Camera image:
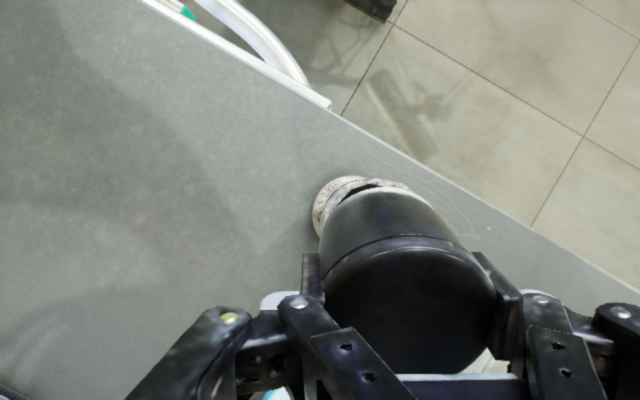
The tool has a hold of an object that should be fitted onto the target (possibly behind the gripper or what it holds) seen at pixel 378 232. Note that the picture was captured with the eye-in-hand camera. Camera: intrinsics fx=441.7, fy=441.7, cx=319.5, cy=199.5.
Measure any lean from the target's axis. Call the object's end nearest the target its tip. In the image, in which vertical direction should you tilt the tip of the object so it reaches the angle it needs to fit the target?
Down
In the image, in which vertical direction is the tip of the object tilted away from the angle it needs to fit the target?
Up
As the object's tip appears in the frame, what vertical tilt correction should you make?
Tip tilted down
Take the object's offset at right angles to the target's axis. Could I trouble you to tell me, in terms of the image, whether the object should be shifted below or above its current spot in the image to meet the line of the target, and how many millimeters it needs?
Above, 2 mm
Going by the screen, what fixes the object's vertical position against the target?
Bring it higher
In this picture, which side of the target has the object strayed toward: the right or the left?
It has strayed toward the left.
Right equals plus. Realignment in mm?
2 mm
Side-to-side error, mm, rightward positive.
-2 mm
